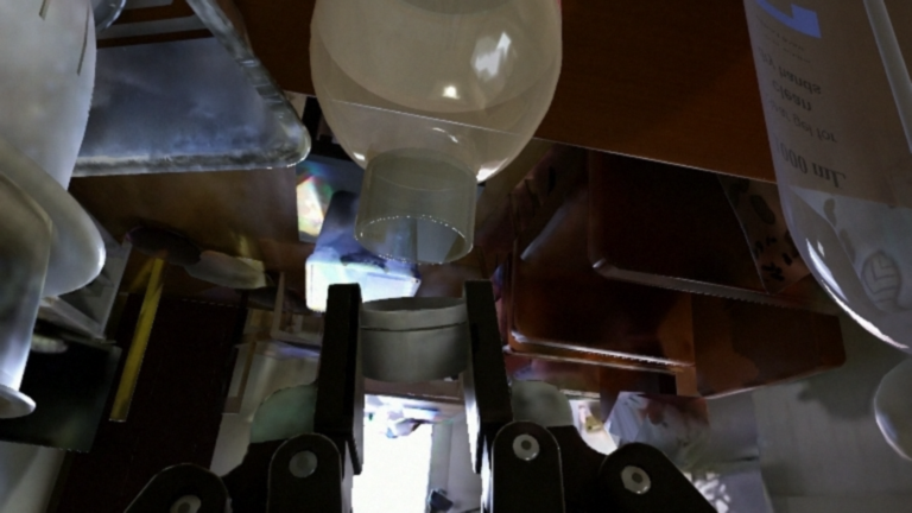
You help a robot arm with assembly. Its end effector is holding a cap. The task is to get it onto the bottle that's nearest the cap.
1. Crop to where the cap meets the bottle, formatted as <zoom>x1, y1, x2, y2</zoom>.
<zoom>270, 180, 510, 420</zoom>
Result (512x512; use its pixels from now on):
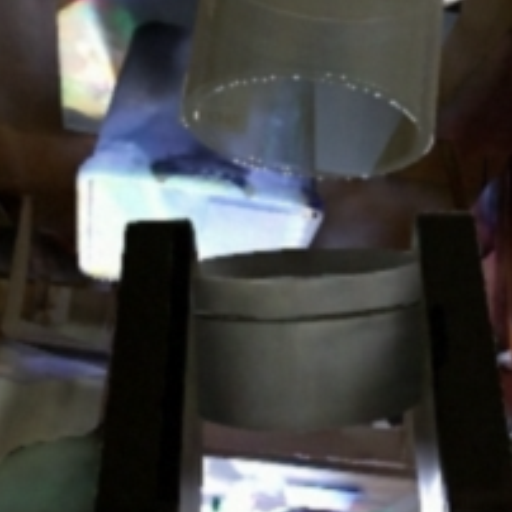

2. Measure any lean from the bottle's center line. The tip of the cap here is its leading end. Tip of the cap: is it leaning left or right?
Left.

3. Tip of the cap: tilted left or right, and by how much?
Left by 9°

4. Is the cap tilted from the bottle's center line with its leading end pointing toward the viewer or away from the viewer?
Toward

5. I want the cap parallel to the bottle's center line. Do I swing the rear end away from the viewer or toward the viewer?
Toward

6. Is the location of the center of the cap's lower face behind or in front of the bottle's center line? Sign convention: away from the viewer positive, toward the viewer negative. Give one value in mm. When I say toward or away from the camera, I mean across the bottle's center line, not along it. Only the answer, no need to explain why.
11.0

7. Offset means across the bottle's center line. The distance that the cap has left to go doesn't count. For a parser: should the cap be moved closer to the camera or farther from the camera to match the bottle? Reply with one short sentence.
It should be moved closer to the camera.

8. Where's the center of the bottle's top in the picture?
(307,130)

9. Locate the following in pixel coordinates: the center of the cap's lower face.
(303,261)

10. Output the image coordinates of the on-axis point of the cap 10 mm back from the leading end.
(307,353)

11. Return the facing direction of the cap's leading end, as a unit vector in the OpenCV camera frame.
[-0.04, -1.00, -0.05]

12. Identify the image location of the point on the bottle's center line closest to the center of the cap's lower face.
(296,225)

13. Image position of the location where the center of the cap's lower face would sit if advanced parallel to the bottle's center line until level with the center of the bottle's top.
(313,172)

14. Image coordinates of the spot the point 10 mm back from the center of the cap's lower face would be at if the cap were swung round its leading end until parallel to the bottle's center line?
(293,352)
